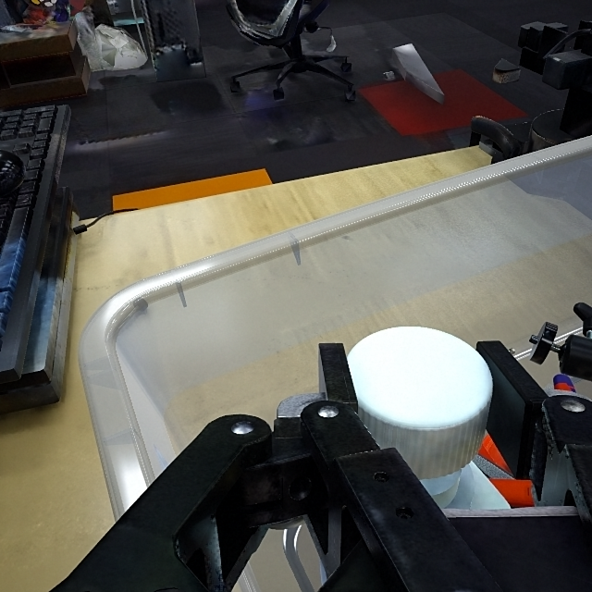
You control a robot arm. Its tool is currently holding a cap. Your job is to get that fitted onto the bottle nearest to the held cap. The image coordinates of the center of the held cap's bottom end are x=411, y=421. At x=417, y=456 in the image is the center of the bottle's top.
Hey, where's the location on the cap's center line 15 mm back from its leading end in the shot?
x=415, y=384
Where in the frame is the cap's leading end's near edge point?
x=403, y=478
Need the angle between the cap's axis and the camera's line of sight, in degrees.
42
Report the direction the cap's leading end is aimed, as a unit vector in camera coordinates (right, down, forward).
[0.05, 0.81, 0.59]
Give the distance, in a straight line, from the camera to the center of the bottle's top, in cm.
19.5 cm
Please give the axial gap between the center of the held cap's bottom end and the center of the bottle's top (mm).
23
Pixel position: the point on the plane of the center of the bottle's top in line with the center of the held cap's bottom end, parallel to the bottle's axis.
x=406, y=465
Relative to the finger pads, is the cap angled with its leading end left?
no
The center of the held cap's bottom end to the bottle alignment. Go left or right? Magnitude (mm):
3 mm right
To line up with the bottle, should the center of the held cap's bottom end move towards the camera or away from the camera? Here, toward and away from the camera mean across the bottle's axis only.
away
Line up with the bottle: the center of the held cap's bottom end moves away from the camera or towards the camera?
away
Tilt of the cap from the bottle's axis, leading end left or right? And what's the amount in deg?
1° right
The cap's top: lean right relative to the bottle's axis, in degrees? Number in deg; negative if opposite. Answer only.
-1
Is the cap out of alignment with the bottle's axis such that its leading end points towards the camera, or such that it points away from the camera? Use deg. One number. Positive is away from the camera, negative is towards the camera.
-4
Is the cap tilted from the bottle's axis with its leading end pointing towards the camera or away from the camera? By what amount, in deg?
4° towards
